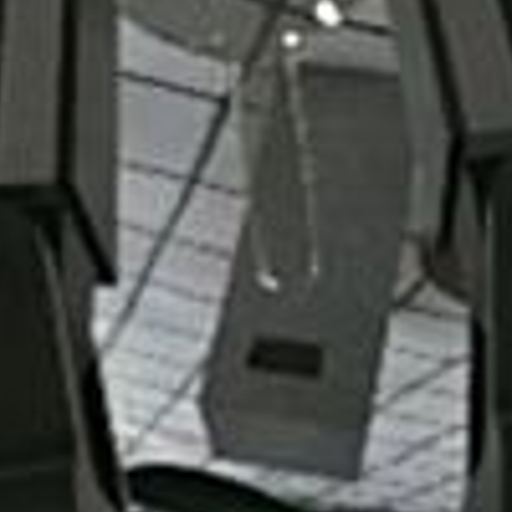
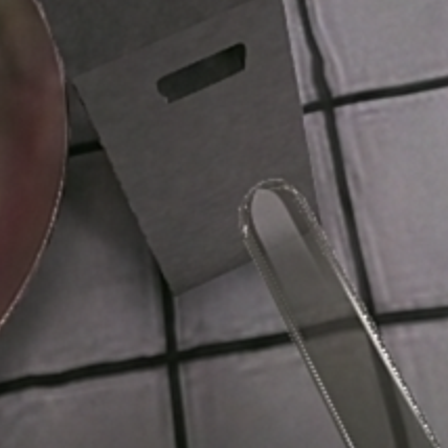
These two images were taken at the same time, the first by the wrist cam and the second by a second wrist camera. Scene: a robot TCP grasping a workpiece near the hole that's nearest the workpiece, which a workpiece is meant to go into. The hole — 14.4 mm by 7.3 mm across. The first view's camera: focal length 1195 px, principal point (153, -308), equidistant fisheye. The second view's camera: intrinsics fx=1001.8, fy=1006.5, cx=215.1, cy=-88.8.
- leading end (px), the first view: (290, 281)
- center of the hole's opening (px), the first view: (285, 356)
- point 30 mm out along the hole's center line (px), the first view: (282, 305)
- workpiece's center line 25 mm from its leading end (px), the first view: (284, 230)
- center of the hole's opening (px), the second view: (203, 74)
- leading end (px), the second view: (259, 188)
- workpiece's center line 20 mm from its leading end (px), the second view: (323, 311)
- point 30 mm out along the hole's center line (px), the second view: (290, 250)
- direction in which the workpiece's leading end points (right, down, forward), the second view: [-0.40, -0.62, 0.67]
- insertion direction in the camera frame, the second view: [-0.38, -0.65, 0.66]
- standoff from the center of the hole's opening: 1.54 cm
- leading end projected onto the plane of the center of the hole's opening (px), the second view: (218, 106)
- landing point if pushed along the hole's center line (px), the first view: (291, 308)
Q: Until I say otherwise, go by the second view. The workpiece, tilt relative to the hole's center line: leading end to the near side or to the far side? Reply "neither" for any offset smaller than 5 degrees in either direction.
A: neither
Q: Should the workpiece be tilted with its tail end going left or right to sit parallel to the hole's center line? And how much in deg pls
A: left, 1 degree
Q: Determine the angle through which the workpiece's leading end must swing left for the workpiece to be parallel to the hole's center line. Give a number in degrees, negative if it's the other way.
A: -1
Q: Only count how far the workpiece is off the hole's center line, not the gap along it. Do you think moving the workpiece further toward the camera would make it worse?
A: No
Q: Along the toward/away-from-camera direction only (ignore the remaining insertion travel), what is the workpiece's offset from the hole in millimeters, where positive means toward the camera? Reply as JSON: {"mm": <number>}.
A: {"mm": -10.0}
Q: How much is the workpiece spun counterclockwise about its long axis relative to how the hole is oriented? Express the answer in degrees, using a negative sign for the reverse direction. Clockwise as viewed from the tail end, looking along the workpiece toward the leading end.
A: 19
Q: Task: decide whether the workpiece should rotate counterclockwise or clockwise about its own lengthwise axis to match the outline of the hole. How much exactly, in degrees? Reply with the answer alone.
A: clockwise, 19 degrees
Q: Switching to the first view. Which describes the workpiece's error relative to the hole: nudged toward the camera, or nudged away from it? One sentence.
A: It's nudged away from the camera.
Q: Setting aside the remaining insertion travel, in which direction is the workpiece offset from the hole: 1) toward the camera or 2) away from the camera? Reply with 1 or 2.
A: 2
